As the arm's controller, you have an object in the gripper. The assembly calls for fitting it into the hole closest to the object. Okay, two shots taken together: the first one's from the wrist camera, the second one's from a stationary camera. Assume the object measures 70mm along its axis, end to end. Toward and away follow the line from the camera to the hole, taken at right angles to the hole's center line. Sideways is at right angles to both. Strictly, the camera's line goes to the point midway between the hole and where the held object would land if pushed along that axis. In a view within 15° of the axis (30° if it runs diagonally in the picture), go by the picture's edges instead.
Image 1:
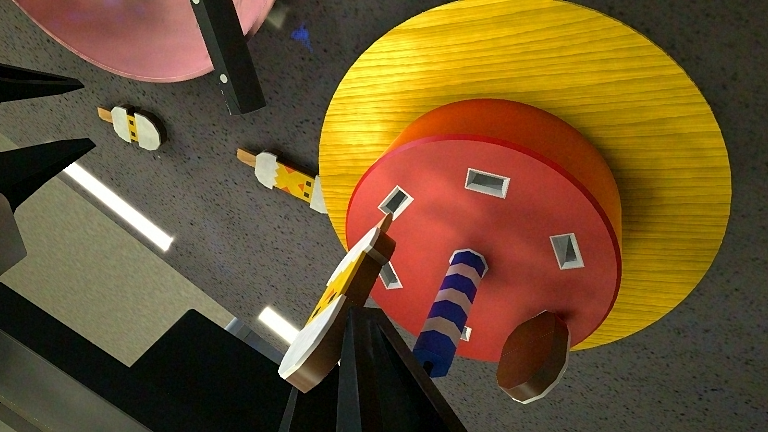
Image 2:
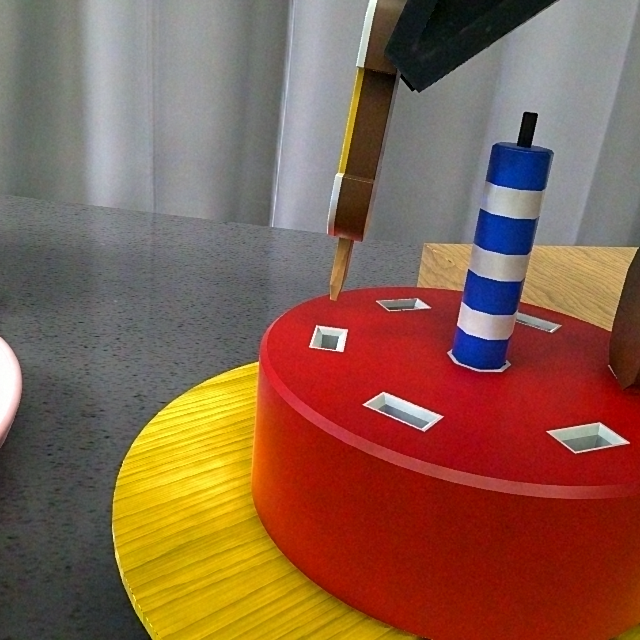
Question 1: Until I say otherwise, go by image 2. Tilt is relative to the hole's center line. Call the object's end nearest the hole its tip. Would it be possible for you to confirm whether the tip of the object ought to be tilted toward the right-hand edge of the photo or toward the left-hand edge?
It ought to be tilted toward the right-hand edge.
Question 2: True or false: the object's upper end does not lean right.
false
